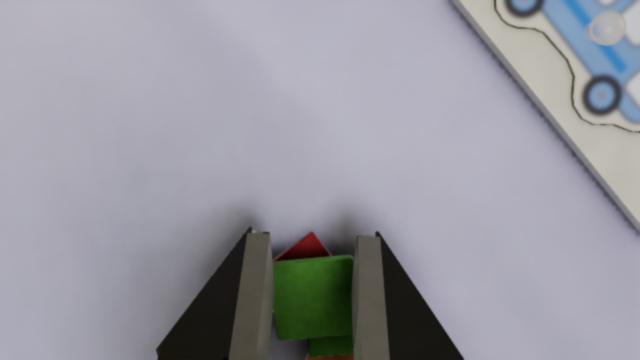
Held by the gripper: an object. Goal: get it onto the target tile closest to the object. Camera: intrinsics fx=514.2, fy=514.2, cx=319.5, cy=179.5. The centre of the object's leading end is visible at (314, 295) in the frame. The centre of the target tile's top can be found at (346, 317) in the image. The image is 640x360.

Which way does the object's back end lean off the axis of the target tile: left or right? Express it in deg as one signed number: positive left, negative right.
2

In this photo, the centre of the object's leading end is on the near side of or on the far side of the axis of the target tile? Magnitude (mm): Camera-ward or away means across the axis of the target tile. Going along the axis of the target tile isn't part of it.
9.2 mm to the near side

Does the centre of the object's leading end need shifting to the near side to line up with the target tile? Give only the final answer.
no

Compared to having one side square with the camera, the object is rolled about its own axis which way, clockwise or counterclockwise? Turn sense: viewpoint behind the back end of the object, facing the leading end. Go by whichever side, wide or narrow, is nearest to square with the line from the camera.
counterclockwise

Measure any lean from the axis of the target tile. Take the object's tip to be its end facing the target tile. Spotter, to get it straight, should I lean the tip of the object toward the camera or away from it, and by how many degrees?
Away from the camera, 6°

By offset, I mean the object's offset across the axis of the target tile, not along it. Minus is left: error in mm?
-9.4 mm

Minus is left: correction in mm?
9.4 mm

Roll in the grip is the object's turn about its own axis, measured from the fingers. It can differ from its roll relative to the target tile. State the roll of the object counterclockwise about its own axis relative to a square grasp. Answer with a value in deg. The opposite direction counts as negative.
7
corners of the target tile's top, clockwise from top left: (302, 281), (384, 274), (389, 351), (309, 358)
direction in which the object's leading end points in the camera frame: [0.01, -0.27, 0.96]
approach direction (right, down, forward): [-0.02, -0.18, 0.98]
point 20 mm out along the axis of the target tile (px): (351, 348)
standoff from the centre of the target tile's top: 2.6 mm
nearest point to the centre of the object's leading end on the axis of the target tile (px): (347, 320)
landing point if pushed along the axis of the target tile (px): (314, 292)
